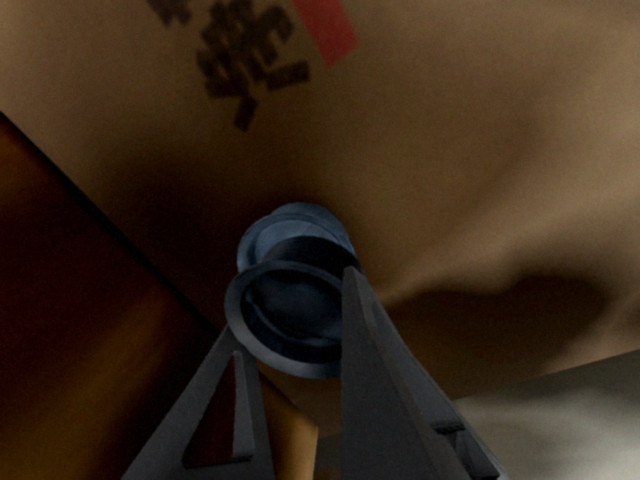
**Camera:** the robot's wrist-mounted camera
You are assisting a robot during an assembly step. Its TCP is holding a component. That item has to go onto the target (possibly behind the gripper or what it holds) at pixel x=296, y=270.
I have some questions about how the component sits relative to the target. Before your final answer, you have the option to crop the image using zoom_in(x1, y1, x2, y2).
zoom_in(220, 60, 500, 340)
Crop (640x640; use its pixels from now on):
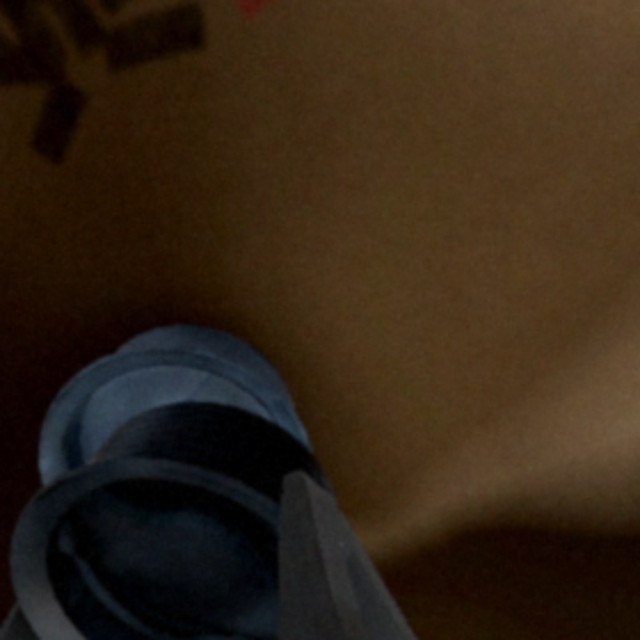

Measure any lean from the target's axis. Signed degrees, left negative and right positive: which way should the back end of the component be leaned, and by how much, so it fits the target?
+7°

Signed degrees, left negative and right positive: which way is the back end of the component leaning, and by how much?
-7°

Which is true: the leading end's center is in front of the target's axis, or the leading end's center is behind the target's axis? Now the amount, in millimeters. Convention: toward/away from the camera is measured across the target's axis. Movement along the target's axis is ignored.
2.4 mm behind

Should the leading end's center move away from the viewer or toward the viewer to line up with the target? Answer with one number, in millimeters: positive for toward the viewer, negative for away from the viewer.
+2.4

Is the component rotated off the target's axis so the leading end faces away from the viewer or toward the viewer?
Toward

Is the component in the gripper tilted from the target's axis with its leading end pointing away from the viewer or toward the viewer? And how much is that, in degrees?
5° toward

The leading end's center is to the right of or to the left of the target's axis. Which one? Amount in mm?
12.5 mm right

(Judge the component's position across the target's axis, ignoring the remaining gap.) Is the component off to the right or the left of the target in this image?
The right

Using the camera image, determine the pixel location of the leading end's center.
[214, 509]

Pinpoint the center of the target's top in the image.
[174, 480]

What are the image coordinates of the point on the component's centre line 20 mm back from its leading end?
[193, 561]

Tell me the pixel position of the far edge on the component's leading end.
[190, 593]

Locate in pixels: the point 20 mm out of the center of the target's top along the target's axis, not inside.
[159, 524]

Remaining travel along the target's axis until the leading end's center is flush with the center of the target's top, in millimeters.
5.2 mm

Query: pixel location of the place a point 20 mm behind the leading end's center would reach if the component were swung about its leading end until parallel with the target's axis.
[204, 559]

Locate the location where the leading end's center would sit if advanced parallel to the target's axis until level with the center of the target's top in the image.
[216, 498]
